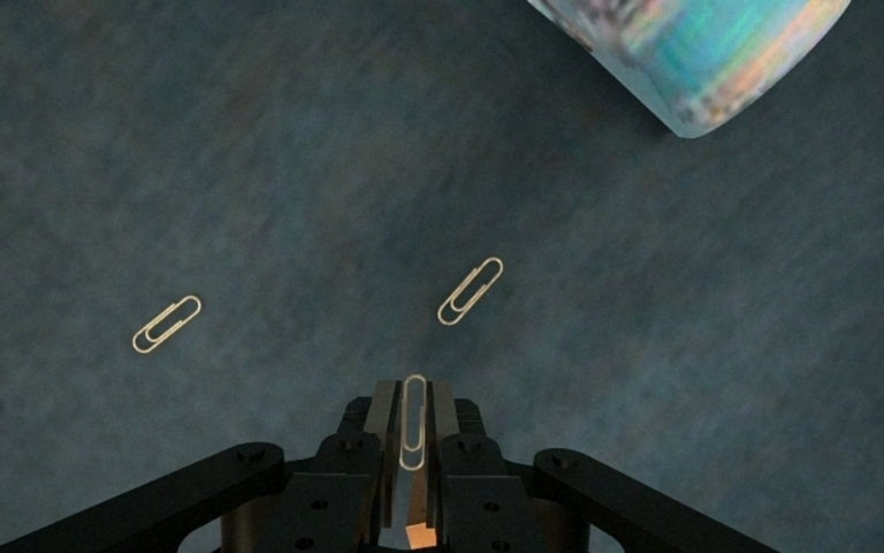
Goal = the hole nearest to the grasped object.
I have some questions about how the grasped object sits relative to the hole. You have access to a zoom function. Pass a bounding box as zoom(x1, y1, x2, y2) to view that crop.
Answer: zoom(300, 333, 520, 553)
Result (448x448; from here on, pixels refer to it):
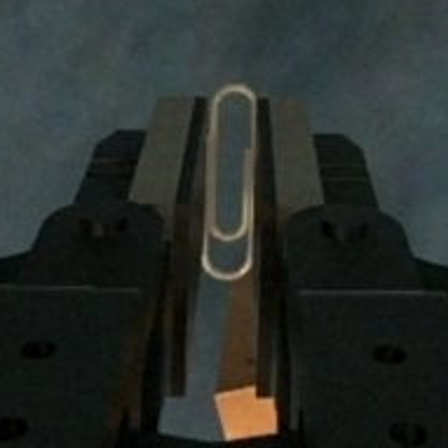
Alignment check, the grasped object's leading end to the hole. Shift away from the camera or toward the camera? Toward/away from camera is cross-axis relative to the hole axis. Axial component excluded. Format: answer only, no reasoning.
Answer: Away
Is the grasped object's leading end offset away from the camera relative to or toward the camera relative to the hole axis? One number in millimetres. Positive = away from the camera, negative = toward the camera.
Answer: -4.6
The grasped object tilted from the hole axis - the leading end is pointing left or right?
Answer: Left
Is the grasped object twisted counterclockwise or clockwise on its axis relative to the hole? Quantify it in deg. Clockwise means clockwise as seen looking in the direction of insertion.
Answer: Counterclockwise, 3°
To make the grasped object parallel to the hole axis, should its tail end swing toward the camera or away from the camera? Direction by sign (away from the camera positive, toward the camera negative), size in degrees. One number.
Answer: +3
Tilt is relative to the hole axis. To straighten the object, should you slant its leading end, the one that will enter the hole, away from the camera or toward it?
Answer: toward
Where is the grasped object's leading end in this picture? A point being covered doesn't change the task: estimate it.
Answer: [226, 279]
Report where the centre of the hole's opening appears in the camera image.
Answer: [269, 357]
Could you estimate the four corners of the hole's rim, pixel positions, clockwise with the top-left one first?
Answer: [240, 359], [298, 347], [298, 356], [239, 368]
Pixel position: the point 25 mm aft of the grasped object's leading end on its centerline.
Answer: [231, 110]
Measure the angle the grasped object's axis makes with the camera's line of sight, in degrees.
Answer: 61°
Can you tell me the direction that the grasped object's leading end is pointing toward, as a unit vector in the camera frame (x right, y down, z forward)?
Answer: [-0.04, 0.98, 0.17]
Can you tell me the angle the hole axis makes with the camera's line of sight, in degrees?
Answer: 59°
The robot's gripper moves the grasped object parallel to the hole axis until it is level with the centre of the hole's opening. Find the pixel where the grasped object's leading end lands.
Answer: [254, 381]
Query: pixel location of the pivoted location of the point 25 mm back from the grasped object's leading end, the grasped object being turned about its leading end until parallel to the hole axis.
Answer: [181, 115]
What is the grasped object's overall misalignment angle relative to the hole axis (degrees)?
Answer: 16°
